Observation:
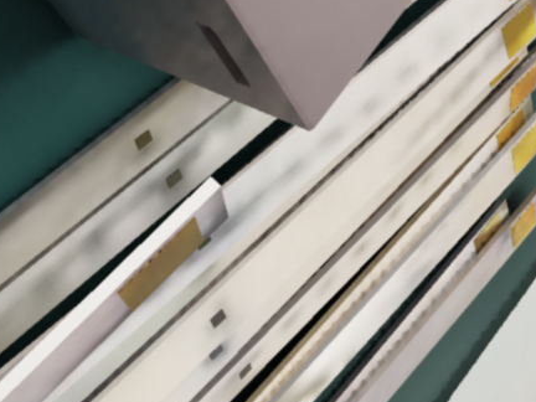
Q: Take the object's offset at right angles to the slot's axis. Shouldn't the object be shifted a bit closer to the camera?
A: No
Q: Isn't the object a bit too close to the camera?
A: Yes
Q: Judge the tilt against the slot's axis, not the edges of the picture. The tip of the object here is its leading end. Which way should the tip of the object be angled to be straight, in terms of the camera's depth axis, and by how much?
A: Away from the camera, 2°
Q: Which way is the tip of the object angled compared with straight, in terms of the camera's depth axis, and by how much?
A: Toward the camera, 2°
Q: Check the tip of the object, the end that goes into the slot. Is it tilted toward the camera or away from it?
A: Toward the camera
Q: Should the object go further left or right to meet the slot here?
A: left
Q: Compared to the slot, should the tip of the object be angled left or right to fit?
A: Left.
